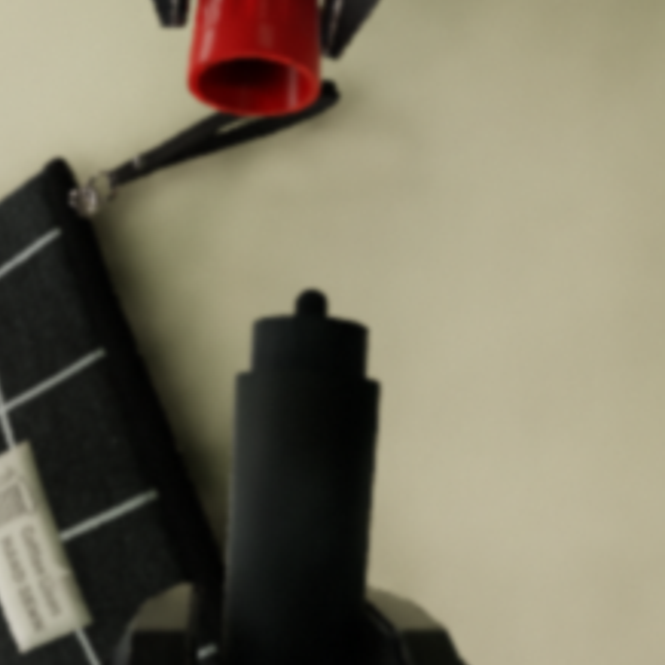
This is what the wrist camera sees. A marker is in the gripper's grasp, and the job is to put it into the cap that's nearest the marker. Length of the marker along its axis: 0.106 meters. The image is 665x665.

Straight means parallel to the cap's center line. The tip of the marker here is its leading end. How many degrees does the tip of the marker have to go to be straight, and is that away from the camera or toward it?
2°, away from the camera

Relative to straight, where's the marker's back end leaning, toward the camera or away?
It's leaning away from the camera.
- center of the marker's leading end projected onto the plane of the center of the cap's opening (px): (319, 80)
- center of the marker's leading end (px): (312, 289)
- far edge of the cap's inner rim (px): (254, 112)
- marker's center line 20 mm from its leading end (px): (304, 439)
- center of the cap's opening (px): (253, 86)

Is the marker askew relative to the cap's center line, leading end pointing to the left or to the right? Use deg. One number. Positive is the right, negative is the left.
0
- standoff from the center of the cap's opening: 0.0324 m
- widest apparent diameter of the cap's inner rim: 114 px
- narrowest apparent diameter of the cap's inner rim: 55 px
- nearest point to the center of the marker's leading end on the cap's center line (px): (241, 290)

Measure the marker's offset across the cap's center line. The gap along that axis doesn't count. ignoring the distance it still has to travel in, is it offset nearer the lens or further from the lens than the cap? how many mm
nearer the lens, 2.8 mm

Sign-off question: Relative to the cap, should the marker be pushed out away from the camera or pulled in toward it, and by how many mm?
Out away from the camera, 2.8 mm
